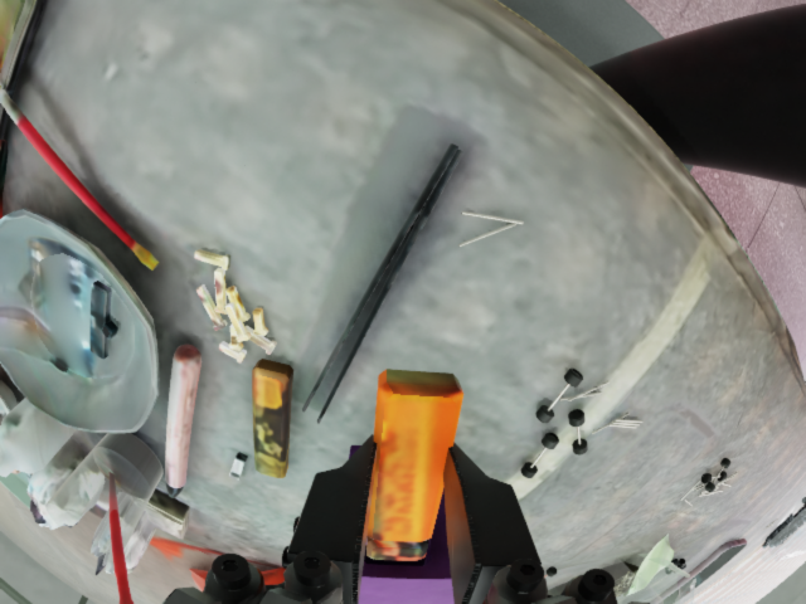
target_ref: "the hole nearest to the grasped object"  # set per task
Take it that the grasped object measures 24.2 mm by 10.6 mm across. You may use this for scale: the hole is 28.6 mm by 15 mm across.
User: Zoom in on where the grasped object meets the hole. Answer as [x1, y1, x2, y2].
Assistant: [260, 334, 530, 604]
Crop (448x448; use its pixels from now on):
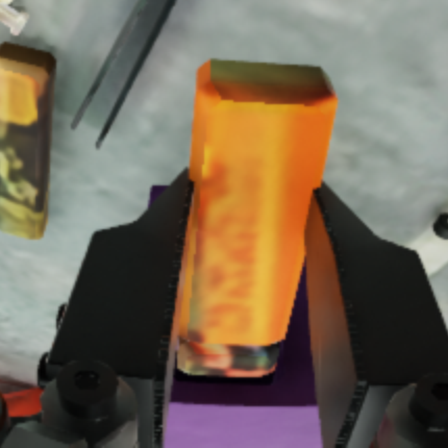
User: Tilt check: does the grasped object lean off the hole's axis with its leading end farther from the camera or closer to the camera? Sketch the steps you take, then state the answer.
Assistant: If it were straight, the grasped object would be seen about 29° from end-on
It's seen about 36° from end-on
Its rear end leans 36 - 29 = 7° farther from the camera, so its leading end points closer to the camera
Final answer: closer
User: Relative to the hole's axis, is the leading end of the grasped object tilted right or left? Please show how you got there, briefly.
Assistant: Leading end at (224, 363)
50 mm back along its center line: (247, 218)
If it were straight, that would be at (236, 239)
The difference has a component of 9.6 px right
At about 5.23 px/mm, that's 9.6 / 5.23 = 1.8 mm
Its rear end leans asin(1.8 / 50) = 2° that way, so its leading end points left
Final answer: left
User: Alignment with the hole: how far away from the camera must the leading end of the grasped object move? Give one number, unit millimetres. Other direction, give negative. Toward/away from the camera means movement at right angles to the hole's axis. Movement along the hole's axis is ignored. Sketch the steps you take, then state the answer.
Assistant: Leading end at (224, 363), hole at (226, 358)
Gap along the axis ≈ 1.6 mm
Pushed straight in, it lands at (224, 366)
Its miss has a component of 7.9 px closer to the camera
Scale that way ≈ 3.31 px/mm
Offset = 7.9 / 3.31 = 2.4 mm
Final answer: 2.4
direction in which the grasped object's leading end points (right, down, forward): [-0.10, 0.96, 0.27]
